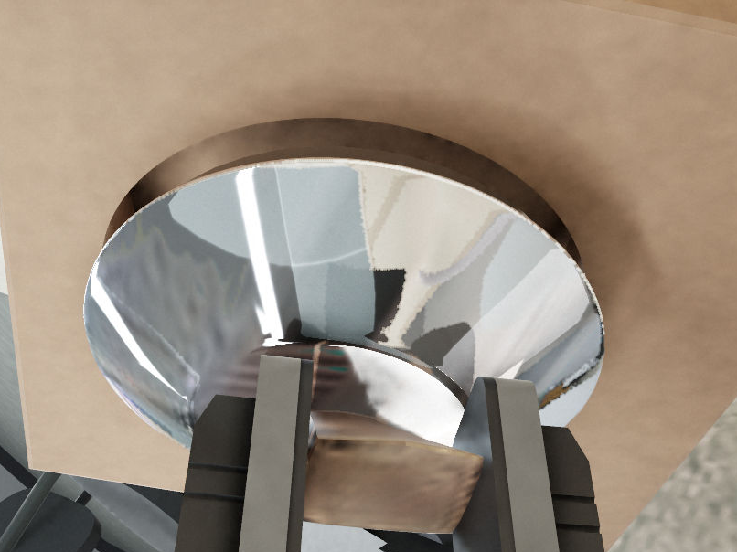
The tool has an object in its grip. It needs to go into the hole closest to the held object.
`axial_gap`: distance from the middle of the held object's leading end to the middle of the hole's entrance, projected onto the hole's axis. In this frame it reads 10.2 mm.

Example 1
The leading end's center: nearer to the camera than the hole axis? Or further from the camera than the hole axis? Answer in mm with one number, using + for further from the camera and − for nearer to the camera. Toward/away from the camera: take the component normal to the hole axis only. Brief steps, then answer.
Leading end at [345, 320], hole at [341, 305]
Gap along the axis ≈ 10.2 mm
Pushed straight in, it lands at [349, 272]
Its miss has a component of 34.0 px nearer to the camera
Scale that way ≈ 3.9 px/mm
Offset = 34.0 / 3.9 = 8.7 mm
=> -8.7
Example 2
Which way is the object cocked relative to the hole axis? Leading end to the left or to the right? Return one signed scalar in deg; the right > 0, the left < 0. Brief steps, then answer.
Leading end at [345, 320]
30 mm back along its center line: [328, 482]
If it were straight, that would be at [329, 484]
The difference has a component of 0.6 px to the left
At about 7.09 px/mm, that's 0.6 / 7.09 = 0.1 mm
Its back end leans asin(0.1 / 30) = 0° that way
=> 0
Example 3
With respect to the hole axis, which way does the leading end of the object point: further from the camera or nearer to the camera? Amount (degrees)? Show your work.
Leading end at [345, 320]
30 mm back along its center line: [328, 482]
If it were straight, that would be at [329, 484]
The difference has a component of 2.1 px nearer to the camera
At about 3.6 px/mm, that's 2.1 / 3.6 = 0.6 mm
Its back end leans asin(0.6 / 30) = 1° that way, so its leading end points further from the camera
=> Further, 1 degree
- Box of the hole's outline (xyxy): [101, 118, 585, 436]
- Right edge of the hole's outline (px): [579, 329]
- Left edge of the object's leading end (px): [120, 297]
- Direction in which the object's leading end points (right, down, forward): [0.07, -0.78, 0.62]
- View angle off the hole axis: 50 degrees
